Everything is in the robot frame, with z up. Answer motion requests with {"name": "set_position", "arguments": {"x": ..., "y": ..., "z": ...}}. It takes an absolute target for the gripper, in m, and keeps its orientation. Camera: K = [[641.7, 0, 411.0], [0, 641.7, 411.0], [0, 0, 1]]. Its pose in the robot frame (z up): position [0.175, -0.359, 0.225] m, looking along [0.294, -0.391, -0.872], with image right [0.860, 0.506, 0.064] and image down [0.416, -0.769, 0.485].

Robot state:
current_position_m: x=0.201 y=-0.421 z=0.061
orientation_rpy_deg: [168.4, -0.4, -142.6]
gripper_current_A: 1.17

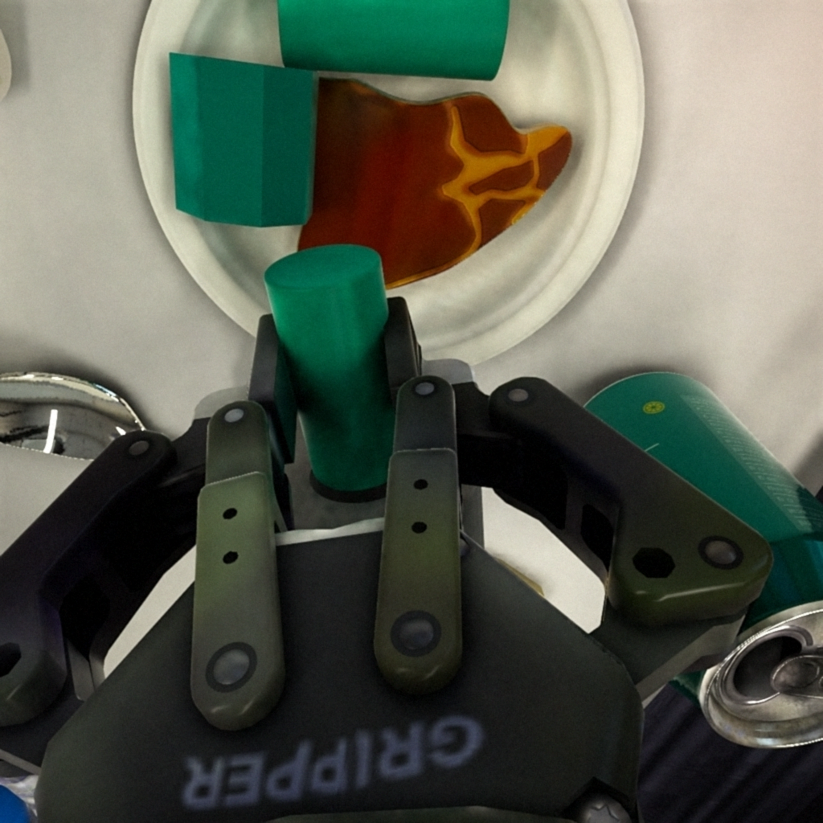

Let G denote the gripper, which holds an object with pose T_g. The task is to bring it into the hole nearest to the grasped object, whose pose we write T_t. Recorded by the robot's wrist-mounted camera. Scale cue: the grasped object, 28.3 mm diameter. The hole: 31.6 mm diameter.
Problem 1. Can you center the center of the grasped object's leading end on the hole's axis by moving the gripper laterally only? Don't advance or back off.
{"name": "set_position", "arguments": {"x": 0.201, "y": -0.421, "z": 0.061}}
